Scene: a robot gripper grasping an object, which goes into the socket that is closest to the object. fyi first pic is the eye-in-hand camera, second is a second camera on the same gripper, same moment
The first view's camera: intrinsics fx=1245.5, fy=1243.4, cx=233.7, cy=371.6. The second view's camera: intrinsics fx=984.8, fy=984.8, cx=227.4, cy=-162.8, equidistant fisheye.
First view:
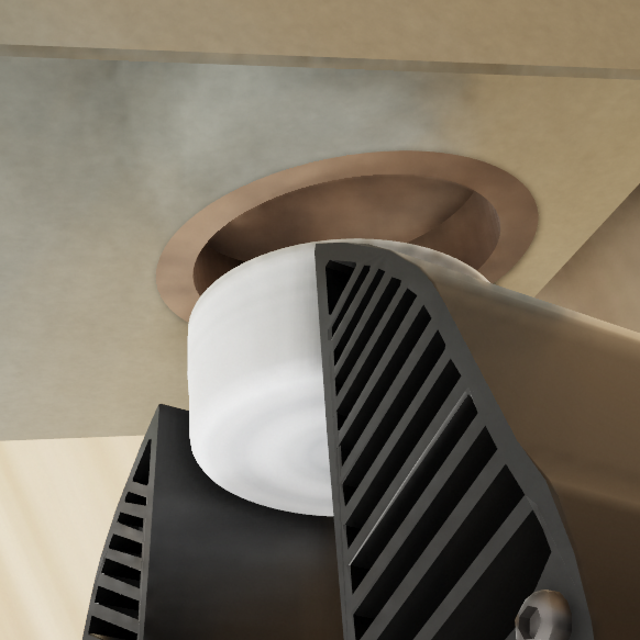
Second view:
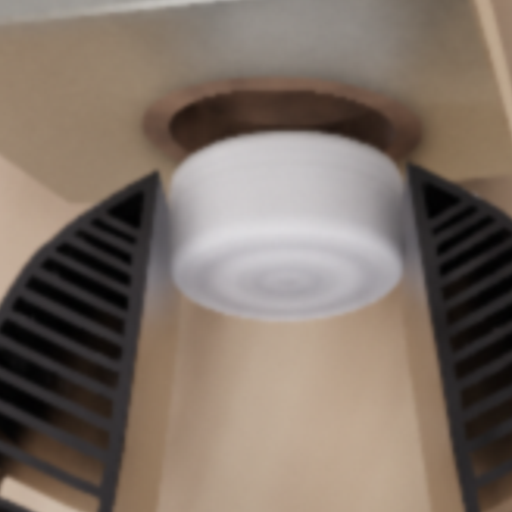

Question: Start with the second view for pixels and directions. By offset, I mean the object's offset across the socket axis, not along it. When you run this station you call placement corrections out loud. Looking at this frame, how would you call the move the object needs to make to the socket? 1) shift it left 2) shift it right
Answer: 1
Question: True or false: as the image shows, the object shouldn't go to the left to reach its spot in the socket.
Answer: False
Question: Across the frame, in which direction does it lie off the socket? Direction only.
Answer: right
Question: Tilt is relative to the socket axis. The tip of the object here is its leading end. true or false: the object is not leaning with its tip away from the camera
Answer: false
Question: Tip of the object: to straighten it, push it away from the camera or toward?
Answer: Toward
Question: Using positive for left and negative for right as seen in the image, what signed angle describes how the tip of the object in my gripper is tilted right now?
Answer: 3°
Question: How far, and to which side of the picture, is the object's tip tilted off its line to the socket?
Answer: 3° to the left
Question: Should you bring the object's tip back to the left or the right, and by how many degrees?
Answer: The right, 3°
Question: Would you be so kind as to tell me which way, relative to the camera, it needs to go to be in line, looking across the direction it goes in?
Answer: Away from the camera
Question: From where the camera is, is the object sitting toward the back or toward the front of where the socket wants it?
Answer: front
